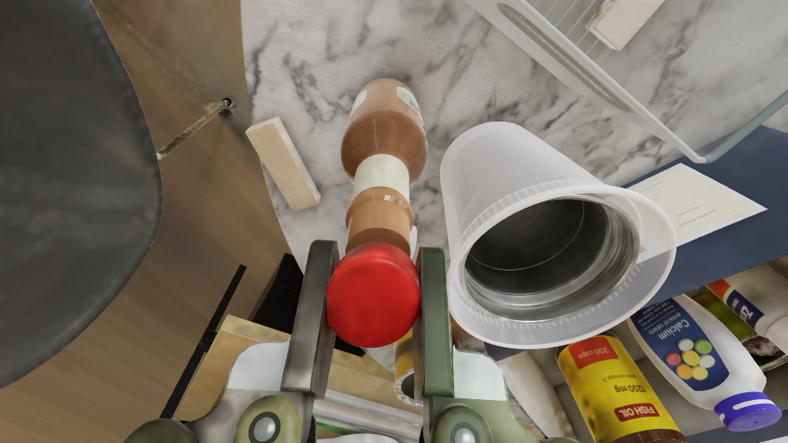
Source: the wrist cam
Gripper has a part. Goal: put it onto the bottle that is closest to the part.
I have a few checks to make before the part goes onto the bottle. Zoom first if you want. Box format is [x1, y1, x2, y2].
[230, 190, 420, 380]
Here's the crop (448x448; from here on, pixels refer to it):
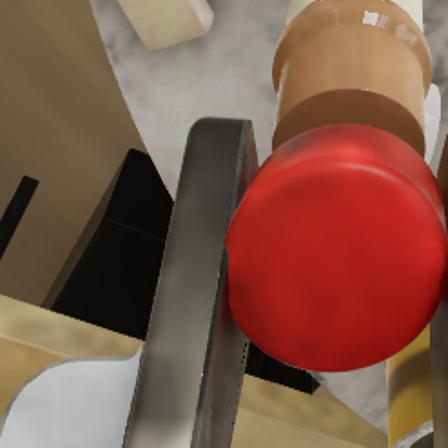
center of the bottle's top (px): (349,151)
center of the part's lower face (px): (342,222)
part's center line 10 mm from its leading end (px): (341,264)
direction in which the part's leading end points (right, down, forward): [-0.03, -0.26, 0.97]
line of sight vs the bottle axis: 40°
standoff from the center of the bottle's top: 19.8 mm
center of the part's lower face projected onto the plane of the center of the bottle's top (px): (345,120)
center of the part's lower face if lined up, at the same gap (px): (347,255)
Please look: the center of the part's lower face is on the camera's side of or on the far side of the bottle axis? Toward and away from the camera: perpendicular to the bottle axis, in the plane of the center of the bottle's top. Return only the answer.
camera's side
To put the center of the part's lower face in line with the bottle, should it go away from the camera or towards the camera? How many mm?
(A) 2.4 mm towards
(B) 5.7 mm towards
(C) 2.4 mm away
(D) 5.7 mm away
D
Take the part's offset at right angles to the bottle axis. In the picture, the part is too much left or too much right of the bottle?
Too much left
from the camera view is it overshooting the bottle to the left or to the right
to the left
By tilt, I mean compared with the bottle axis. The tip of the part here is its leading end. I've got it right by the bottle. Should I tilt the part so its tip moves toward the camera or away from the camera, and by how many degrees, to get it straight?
Tip toward the camera, 20°
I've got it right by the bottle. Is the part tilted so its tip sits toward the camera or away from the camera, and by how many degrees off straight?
Tip away from the camera, 20°
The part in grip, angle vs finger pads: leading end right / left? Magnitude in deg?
2° left
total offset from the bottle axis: 5.7 mm
